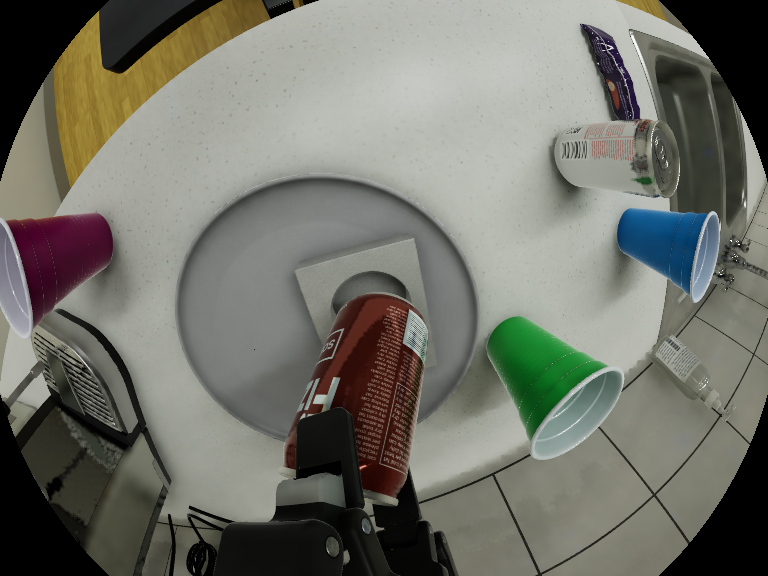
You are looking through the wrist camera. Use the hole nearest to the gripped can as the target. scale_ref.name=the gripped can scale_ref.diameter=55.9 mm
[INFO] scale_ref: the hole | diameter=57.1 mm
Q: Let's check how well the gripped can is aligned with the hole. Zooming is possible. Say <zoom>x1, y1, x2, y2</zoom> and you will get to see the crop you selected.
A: <zoom>250, 230, 480, 460</zoom>
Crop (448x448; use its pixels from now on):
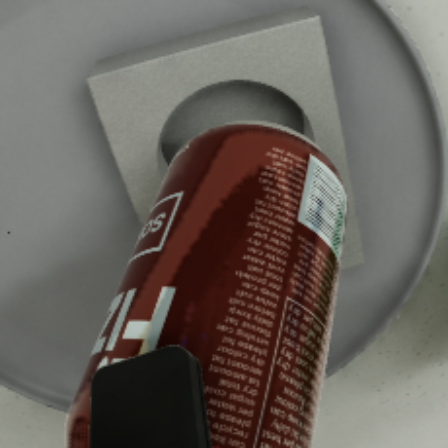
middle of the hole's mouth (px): (237, 156)
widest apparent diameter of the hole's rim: 159 px
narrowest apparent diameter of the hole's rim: 143 px
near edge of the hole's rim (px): (218, 82)
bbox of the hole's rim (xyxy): [157, 80, 315, 224]
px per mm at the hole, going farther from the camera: 2.5
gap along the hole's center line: 21.8 mm
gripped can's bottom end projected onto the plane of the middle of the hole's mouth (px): (255, 143)
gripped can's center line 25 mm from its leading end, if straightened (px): (275, 212)

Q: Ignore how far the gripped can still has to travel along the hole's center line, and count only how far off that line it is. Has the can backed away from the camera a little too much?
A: No

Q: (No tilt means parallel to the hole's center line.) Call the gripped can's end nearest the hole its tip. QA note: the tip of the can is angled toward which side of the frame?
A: Right

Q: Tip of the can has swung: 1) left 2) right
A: 2

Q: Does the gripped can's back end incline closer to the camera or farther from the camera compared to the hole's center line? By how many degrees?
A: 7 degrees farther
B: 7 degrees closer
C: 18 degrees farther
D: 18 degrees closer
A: C

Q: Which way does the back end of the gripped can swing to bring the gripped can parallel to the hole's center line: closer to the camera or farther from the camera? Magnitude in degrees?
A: 18 degrees closer
